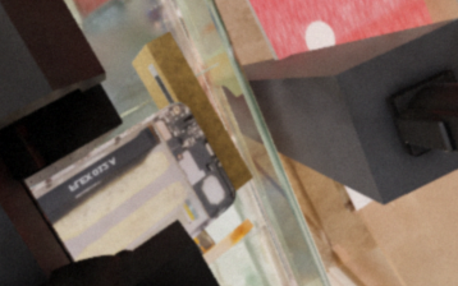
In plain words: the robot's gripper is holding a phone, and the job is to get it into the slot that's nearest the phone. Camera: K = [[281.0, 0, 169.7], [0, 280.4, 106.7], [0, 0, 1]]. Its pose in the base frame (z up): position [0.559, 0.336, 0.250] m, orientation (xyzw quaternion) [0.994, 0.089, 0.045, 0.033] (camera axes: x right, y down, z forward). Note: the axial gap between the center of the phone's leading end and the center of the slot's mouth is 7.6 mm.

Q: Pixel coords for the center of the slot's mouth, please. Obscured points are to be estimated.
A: (181, 119)

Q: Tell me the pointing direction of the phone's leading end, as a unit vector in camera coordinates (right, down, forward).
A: [0.79, -0.49, 0.37]

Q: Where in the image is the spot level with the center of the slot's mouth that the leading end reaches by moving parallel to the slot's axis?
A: (220, 141)

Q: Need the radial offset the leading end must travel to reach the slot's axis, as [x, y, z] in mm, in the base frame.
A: [-19.1, 5.2, -41.3]

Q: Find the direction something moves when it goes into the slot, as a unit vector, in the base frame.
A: [0.73, 0.63, -0.26]

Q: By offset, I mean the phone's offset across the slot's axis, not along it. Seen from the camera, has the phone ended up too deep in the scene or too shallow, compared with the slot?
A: Too shallow

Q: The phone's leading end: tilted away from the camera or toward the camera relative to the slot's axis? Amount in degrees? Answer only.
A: 5° away

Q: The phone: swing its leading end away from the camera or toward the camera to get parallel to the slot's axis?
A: Toward

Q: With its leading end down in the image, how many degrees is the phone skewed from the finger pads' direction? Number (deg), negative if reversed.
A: -1

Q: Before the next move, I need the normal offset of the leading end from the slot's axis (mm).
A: 45.8
